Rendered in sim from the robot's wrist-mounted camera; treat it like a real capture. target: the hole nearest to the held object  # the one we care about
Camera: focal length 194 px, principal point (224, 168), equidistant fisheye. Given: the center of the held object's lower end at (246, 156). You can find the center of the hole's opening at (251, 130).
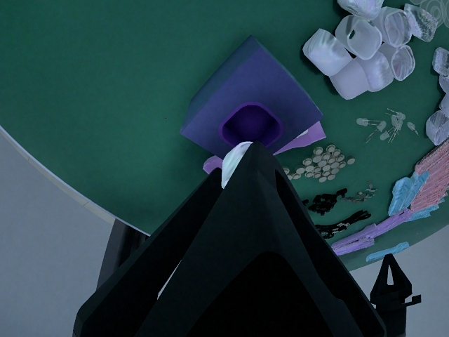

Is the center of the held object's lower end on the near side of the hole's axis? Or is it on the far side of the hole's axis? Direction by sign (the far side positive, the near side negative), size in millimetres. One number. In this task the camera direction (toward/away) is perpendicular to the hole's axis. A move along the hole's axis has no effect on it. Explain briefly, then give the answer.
Leading end at (246, 156), hole at (251, 130)
Gap along the axis ≈ 5.7 mm
Pushed straight in, it lands at (246, 148)
Its miss has a component of 16.7 px to the far side
Scale that way ≈ 1.68 px/mm
Offset = 16.7 / 1.68 = 9.9 mm
Final answer: +9.9
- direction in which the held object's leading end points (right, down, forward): [0.01, -0.73, 0.68]
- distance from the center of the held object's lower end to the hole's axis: 10.5 mm
